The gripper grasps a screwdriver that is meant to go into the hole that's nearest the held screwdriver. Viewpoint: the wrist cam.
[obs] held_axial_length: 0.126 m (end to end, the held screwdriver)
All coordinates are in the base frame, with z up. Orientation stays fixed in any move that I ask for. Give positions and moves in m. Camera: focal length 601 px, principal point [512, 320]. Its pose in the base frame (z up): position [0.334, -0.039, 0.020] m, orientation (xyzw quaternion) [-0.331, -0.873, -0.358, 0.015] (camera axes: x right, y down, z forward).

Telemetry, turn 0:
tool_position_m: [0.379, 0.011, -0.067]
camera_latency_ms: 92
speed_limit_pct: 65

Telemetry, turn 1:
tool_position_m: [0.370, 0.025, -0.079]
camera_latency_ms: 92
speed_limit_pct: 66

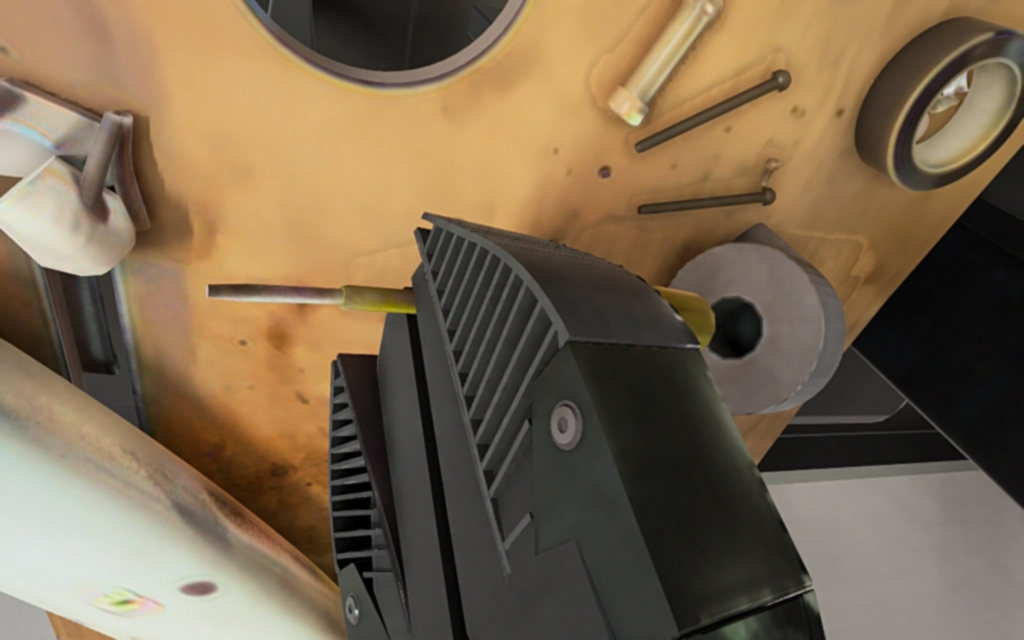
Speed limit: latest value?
66%

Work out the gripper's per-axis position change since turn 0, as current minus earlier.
[-0.009, 0.014, -0.012]

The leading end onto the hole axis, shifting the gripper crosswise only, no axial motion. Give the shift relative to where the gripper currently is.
[0.006, 0.000, -0.008]
